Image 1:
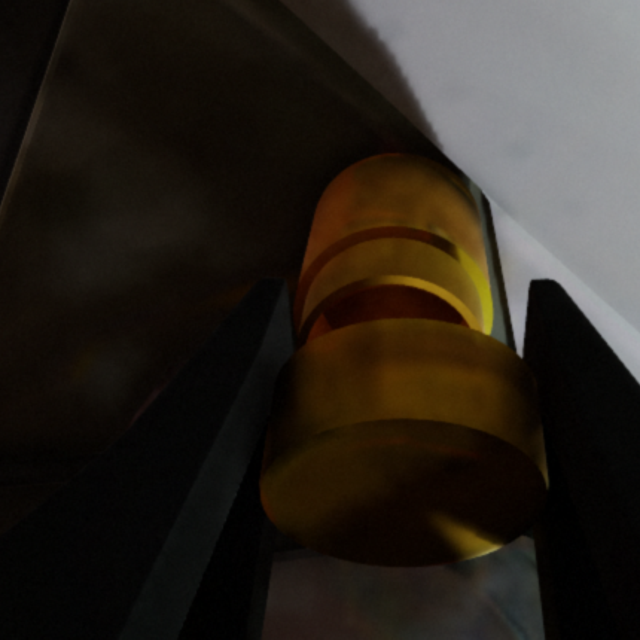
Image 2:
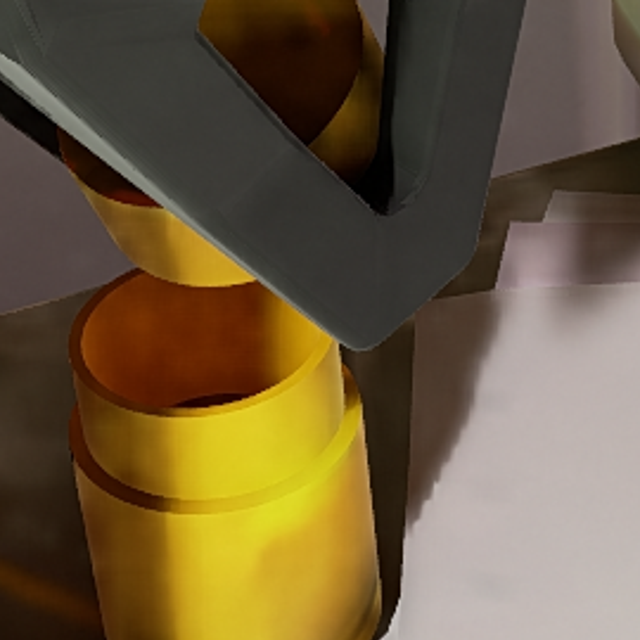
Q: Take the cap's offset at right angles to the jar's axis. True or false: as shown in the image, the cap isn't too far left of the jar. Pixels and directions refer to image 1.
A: True
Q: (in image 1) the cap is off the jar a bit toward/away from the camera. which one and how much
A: toward, 6.7 mm
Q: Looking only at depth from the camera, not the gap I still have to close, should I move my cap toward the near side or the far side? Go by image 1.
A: Toward the far side.
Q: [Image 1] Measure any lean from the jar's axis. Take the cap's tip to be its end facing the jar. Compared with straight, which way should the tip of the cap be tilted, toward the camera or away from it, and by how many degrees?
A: Away from the camera, 20°
